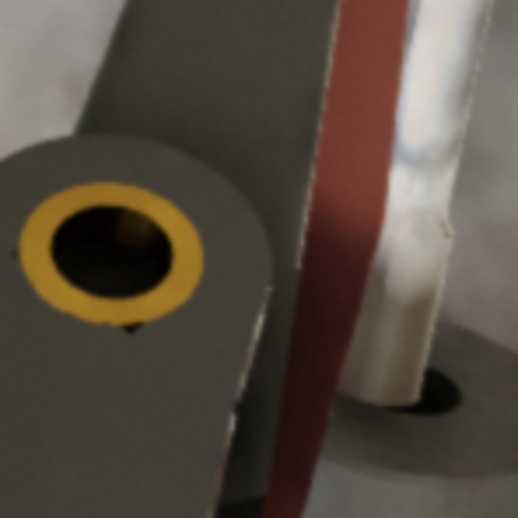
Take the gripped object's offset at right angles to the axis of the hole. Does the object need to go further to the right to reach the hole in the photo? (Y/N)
Y
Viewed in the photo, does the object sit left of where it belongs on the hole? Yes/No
Yes
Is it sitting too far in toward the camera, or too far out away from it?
Too far in toward the camera
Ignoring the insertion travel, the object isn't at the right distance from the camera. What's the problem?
It's too close to the camera.
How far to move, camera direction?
5 mm away from the camera.
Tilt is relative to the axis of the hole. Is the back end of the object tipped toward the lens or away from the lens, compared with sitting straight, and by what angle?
Away from the lens, 7.4°
